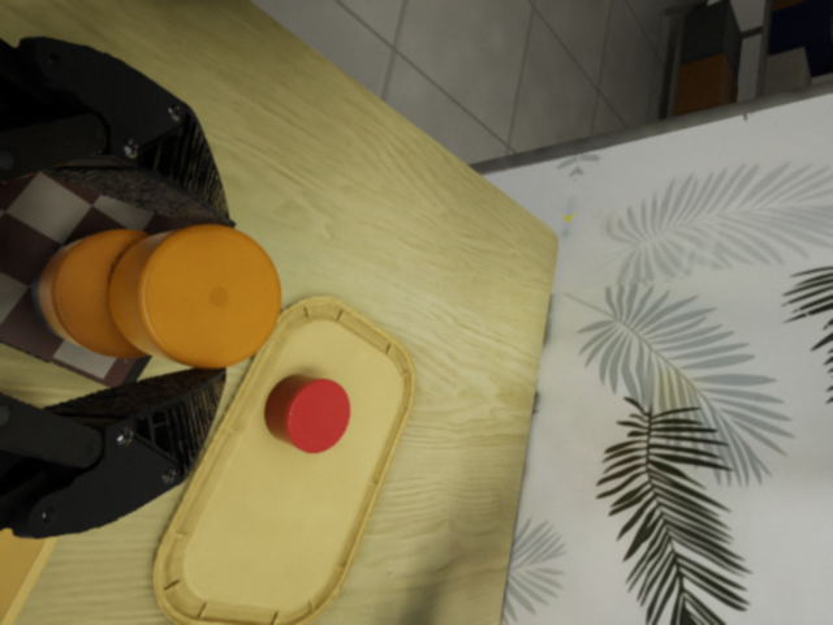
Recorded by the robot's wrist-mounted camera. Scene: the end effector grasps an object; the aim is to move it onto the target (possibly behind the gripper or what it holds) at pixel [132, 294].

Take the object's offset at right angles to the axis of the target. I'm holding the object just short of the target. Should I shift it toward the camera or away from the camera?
I should shift it toward the camera.
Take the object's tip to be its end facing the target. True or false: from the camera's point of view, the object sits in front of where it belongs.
False
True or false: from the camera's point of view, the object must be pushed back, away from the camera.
False
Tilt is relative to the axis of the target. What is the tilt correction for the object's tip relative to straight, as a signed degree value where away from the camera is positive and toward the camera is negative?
+2°
